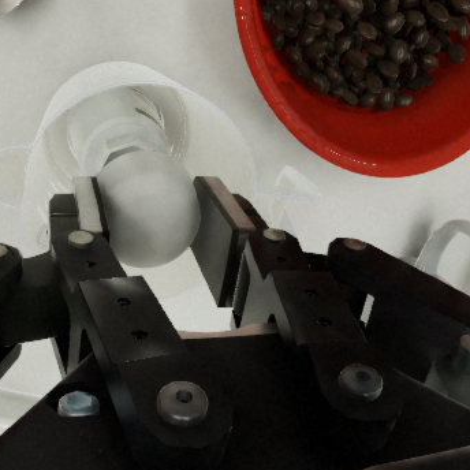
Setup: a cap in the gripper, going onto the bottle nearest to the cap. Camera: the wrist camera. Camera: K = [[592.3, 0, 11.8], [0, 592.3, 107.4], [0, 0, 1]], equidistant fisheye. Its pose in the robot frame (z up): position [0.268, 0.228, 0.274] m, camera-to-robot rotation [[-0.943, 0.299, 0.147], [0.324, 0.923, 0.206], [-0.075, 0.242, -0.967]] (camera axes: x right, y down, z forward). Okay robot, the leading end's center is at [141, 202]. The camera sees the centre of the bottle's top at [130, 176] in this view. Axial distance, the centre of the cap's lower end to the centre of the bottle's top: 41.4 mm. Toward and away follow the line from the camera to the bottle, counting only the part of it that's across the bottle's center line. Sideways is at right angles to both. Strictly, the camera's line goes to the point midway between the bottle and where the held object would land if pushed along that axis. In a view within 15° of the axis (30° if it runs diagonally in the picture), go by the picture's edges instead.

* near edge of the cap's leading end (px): [125, 153]
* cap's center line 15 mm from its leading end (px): [150, 225]
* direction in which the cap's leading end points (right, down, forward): [0.04, -0.26, 0.96]
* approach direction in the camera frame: [0.07, -0.24, 0.97]
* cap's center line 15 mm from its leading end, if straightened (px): [148, 224]
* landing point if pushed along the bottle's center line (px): [126, 157]
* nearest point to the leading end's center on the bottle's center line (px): [146, 225]
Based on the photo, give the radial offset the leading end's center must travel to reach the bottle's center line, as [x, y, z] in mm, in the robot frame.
[0.4, 7.5, 0.0]
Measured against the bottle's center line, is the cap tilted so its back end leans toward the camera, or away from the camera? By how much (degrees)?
away, 1.8 degrees
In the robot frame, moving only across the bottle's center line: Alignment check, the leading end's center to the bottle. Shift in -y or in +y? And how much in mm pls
+y, 7 mm
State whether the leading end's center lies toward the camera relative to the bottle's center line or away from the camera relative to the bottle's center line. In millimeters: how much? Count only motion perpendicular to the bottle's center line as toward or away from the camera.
toward, 7 mm
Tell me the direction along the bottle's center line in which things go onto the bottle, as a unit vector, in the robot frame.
[0.00, 0.00, -1.00]
